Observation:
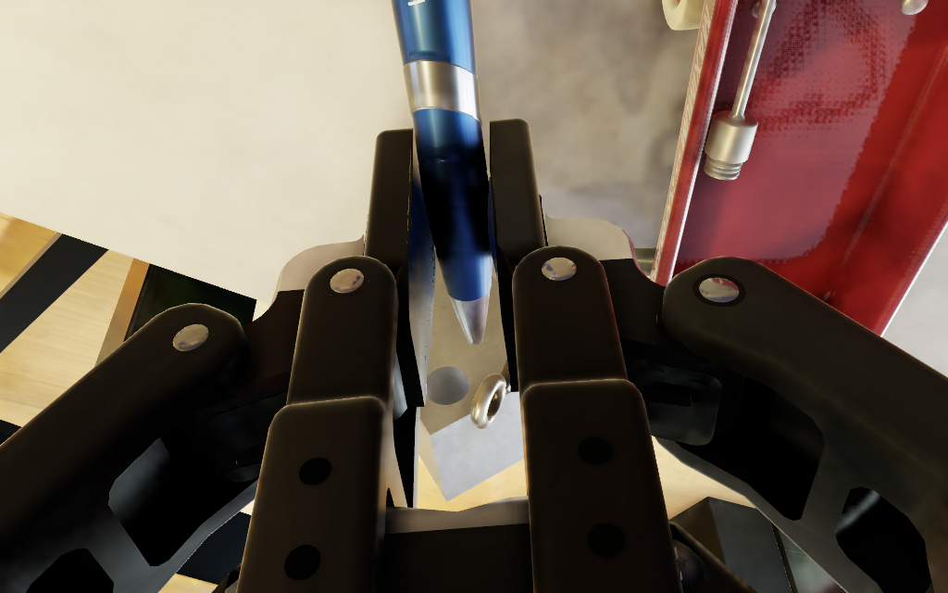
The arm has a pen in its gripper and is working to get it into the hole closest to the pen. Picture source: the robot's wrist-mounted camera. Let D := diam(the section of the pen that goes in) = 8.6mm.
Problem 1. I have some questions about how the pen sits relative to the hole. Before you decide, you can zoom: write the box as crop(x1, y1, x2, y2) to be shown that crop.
crop(350, 230, 600, 480)
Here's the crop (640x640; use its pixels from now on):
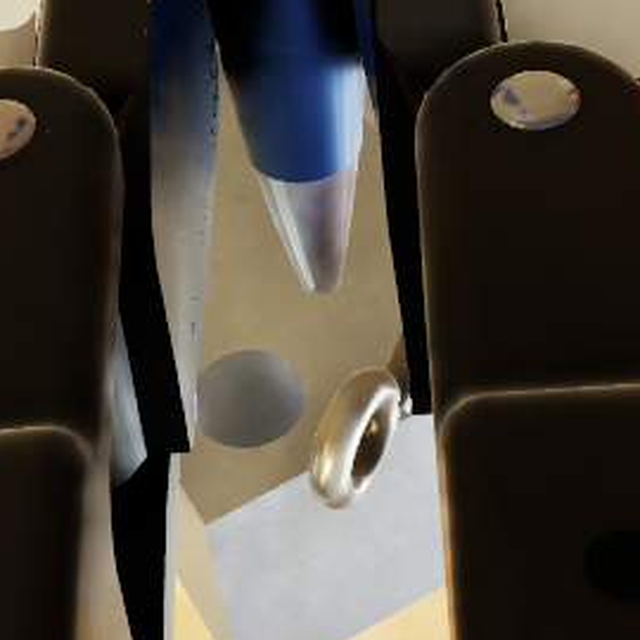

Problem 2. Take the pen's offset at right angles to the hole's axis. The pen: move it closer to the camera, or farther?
Farther

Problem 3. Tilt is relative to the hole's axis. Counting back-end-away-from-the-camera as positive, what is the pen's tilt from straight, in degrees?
6 degrees

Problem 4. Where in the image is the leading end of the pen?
(322, 283)

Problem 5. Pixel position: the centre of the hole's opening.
(248, 397)

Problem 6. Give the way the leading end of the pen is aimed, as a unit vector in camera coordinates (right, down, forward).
[0.09, 0.72, 0.69]

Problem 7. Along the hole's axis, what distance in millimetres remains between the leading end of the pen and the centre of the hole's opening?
20.1 mm

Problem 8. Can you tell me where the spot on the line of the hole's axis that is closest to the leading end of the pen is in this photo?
(219, 256)

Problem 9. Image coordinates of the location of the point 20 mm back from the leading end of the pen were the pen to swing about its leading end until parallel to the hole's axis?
(297, 112)

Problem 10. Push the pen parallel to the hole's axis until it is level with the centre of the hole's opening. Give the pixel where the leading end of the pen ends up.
(342, 425)

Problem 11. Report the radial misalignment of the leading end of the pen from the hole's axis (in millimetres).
8.8 mm
